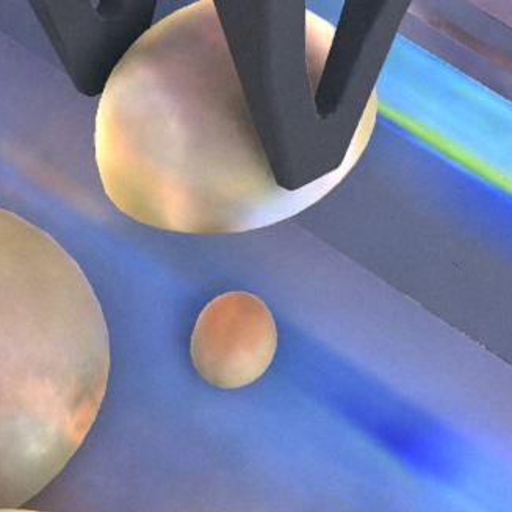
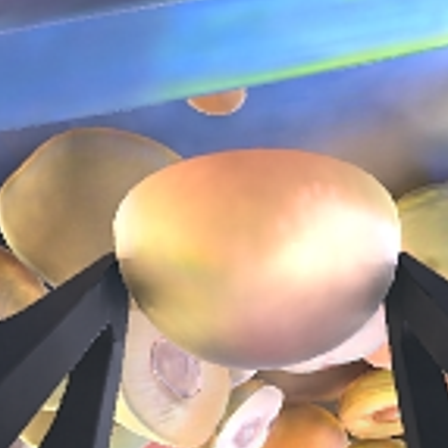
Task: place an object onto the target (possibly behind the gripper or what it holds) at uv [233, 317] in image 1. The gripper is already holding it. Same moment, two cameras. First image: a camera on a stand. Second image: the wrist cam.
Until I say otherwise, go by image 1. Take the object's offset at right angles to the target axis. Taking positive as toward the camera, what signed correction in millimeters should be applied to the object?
+4.9 mm
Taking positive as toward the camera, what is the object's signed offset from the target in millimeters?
-4.9 mm
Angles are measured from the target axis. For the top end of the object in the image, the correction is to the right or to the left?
right
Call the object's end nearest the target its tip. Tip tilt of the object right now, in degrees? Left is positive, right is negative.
-14°
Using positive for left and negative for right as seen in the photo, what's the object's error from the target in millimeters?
-1.4 mm
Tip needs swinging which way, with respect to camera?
Away from the camera.
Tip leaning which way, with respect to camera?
Toward the camera.
